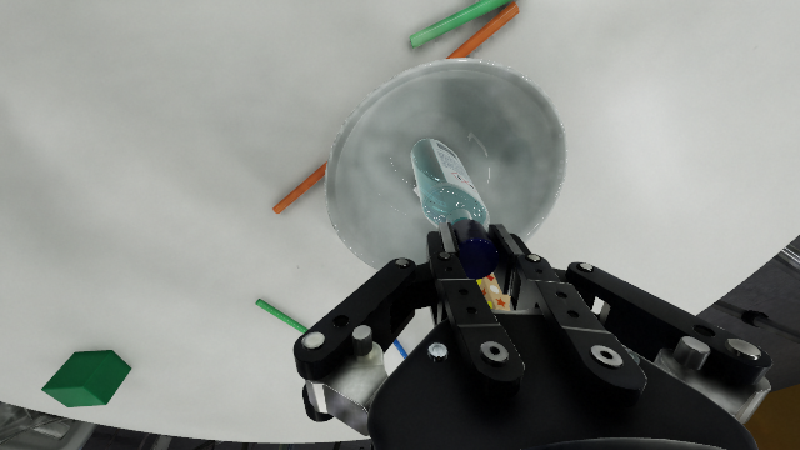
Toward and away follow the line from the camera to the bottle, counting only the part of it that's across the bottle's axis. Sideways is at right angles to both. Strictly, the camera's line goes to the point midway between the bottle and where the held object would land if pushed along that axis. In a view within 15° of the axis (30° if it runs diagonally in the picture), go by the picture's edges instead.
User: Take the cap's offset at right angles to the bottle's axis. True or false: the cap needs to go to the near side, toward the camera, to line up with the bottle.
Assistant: True
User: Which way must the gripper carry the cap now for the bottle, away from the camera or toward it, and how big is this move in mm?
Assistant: Toward the camera, 4.4 mm.
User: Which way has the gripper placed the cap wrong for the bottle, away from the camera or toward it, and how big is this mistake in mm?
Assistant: Away from the camera, 4.4 mm.
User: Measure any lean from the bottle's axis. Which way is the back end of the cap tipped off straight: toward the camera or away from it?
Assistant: The back end is tipped toward the camera.
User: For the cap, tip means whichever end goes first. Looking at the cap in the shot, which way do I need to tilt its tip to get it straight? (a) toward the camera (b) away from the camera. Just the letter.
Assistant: a
